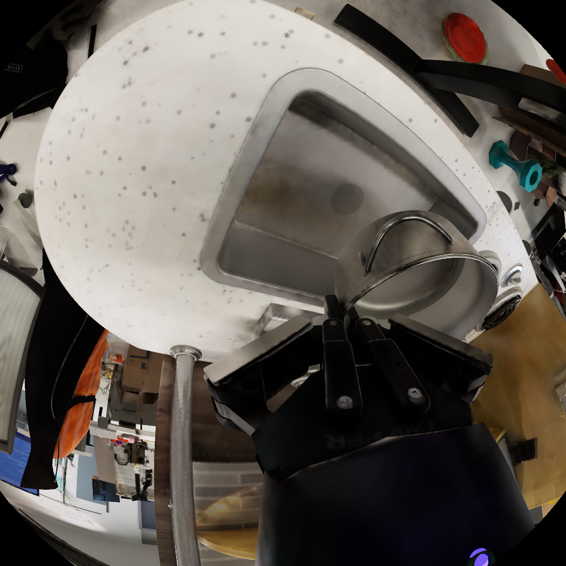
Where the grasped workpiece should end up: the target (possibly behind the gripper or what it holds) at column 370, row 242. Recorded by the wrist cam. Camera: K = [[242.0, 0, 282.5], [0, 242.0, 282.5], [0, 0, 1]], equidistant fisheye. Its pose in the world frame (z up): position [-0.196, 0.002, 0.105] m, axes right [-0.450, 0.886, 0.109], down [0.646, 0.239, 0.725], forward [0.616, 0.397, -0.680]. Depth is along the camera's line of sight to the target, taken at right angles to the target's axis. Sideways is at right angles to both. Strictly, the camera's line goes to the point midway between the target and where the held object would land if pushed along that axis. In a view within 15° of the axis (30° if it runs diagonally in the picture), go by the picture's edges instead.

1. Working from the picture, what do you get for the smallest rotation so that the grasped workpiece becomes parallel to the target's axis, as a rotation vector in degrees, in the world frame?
[-7, -3, 0]

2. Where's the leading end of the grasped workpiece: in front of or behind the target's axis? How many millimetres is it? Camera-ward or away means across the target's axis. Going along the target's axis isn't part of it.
Behind, 21.7 mm

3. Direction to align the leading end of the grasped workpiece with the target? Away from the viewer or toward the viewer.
Toward

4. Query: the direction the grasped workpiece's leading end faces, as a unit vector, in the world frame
[-0.05, 0.12, -0.99]

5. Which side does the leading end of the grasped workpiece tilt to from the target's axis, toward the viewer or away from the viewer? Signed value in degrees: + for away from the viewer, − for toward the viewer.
5.2

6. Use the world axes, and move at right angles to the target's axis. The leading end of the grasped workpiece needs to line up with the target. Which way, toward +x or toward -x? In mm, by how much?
+x, 2.4 mm

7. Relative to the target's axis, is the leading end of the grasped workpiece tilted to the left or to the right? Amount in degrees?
Right, 5.7 deg

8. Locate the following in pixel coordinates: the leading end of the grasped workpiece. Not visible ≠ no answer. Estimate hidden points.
(398, 264)

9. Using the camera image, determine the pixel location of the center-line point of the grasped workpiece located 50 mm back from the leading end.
(417, 310)

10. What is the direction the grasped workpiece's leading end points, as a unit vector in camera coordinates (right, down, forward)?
[0.02, -0.72, 0.69]

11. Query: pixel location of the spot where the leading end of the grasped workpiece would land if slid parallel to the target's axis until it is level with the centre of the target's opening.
(389, 250)

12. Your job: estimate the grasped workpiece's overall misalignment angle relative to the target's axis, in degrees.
7.7 deg
